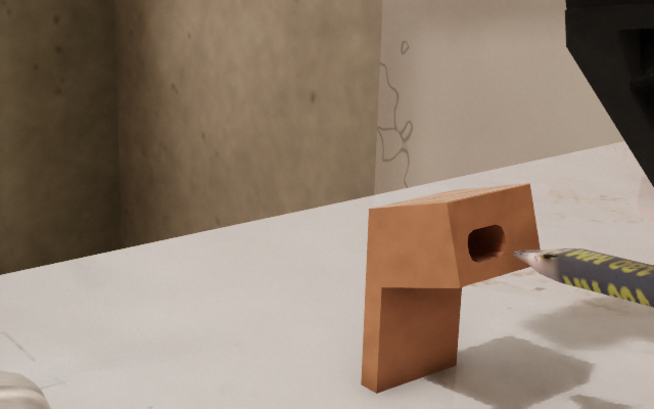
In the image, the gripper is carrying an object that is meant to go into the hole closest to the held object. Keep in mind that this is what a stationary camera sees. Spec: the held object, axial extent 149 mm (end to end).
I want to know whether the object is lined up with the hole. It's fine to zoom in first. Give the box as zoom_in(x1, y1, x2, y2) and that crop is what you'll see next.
zoom_in(374, 100, 654, 380)
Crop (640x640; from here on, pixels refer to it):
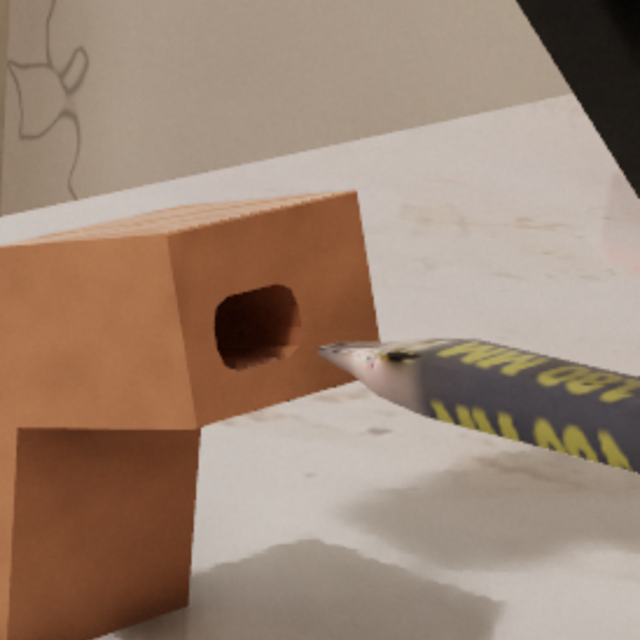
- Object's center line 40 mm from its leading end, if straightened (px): (604, 342)

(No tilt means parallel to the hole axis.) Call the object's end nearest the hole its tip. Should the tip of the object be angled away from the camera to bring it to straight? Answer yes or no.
yes

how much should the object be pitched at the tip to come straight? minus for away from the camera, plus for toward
-2°
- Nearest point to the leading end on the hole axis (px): (283, 326)
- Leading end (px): (330, 348)
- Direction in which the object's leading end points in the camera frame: [-0.61, -0.15, 0.77]
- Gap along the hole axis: 4.1 mm
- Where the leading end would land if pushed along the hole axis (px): (305, 349)

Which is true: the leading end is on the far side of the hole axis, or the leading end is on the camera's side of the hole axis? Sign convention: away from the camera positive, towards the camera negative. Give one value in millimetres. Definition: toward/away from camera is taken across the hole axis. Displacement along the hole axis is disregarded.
8.0

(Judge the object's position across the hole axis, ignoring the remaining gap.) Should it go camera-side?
Yes.

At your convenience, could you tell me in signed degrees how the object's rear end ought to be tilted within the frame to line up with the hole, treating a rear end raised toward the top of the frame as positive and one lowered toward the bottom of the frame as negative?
+12°

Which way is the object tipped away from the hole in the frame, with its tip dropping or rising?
rising
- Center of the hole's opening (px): (258, 327)
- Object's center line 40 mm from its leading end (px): (608, 418)
